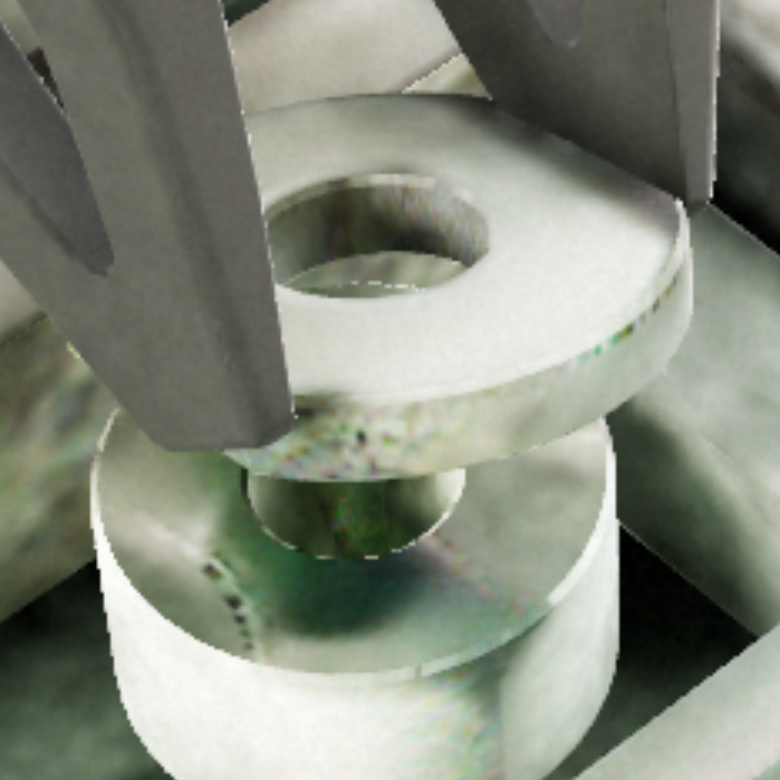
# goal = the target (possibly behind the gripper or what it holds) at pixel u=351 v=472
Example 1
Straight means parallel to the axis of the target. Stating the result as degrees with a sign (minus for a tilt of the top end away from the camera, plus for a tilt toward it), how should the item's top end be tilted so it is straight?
+17°
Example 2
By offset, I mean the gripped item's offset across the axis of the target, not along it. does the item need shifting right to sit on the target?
no
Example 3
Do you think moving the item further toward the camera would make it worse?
No
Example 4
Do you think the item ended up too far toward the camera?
No
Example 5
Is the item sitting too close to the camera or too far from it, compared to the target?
Too far
